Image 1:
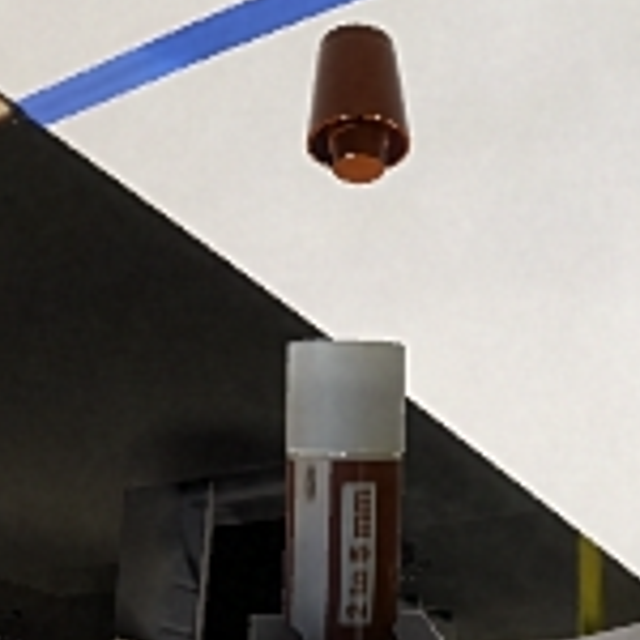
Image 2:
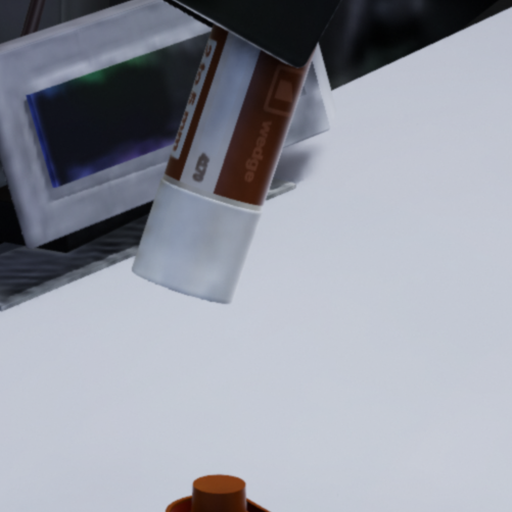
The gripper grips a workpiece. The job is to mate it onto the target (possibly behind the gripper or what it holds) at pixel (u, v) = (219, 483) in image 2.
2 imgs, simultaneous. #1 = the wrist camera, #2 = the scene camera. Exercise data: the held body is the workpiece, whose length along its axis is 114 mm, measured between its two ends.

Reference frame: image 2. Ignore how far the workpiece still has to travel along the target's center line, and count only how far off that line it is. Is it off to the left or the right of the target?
left
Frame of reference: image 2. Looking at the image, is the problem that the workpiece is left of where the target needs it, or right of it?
It's left of it.
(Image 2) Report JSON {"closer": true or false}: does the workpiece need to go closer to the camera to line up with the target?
{"closer": false}
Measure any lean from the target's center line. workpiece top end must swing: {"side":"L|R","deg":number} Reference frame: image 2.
{"side":"L","deg":18}
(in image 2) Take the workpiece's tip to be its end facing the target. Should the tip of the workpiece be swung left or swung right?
It should be swung right.
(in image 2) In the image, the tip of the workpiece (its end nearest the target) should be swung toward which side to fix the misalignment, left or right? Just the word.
right
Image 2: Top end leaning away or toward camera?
away
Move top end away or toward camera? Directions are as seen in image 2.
toward
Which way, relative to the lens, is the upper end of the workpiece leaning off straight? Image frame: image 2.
Away from the lens
